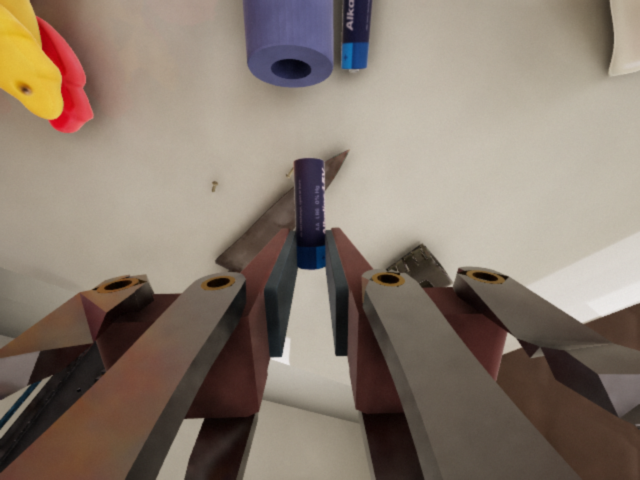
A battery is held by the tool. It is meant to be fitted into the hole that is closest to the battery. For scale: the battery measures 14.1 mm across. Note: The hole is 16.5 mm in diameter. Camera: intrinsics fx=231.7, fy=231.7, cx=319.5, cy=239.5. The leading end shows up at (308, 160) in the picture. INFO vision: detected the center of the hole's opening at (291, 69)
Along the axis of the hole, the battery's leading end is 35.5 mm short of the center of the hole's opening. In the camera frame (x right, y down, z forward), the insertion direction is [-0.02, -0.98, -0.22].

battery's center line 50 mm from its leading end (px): (311, 268)
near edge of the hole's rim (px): (290, 58)
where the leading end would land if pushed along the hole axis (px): (306, 71)

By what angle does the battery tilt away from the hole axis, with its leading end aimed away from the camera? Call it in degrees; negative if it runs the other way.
+5

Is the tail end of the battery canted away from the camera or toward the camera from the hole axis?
toward

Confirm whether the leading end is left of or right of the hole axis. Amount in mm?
right, 6.3 mm

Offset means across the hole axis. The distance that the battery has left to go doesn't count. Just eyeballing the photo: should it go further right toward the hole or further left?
It should go further left.

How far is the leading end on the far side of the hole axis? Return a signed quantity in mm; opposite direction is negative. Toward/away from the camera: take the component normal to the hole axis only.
+1.4

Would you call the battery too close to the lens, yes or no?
No
